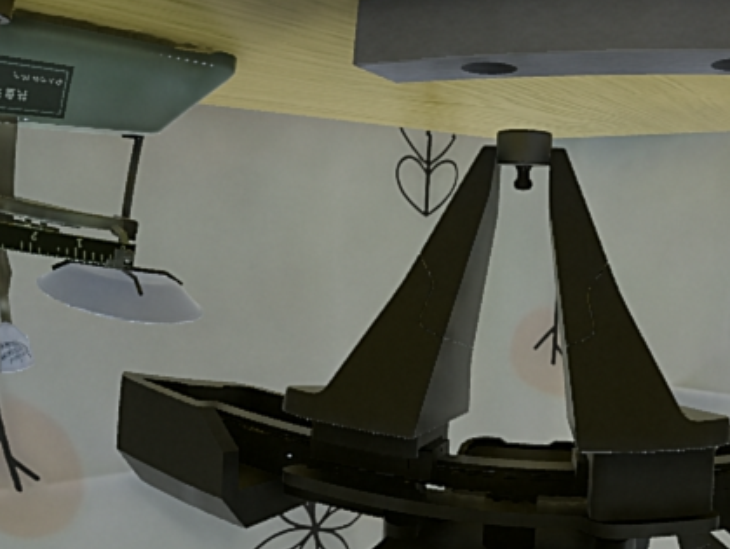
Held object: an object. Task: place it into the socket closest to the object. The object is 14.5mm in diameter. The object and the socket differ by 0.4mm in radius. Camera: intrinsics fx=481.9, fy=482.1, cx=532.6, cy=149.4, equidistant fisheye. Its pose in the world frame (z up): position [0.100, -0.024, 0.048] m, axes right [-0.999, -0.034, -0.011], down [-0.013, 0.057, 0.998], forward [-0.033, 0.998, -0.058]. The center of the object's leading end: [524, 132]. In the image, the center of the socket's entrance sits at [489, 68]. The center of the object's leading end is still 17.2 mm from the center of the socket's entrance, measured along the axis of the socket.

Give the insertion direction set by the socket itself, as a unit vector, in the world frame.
[0.00, 0.00, -1.00]
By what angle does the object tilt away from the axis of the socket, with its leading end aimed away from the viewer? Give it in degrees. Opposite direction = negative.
+2
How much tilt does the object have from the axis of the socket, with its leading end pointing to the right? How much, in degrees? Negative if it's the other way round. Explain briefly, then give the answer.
Leading end at [524, 132]
10 mm back along its center line: [523, 170]
If it were straight, that would be at [524, 170]
The difference has a component of 0.8 px to the left
At about 3.87 px/mm, that's 0.8 / 3.87 = 0.2 mm
Its back end leans asin(0.2 / 10) = 1° that way, so its leading end points to the right
=> +1
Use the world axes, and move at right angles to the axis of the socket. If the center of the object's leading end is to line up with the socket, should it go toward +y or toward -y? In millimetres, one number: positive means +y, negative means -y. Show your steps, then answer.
Move to the right ≈ -9.7 mm, along [-1.00, 0.02, 0.00]
Move away from the viewer ≈ 2.1 mm, along [0.02, 1.00, 0.00]
y: -9.7 × 0.02 + 2.1 × 1.0 = 1.9 mm
=> +1.9
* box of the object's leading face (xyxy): [496, 128, 552, 135]
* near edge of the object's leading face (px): [525, 128]
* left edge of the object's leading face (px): [496, 131]
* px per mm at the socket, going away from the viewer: 0.8
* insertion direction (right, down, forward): [0.01, -1.00, 0.06]
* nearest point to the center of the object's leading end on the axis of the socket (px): [487, 132]
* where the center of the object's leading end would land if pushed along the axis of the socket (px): [525, 67]
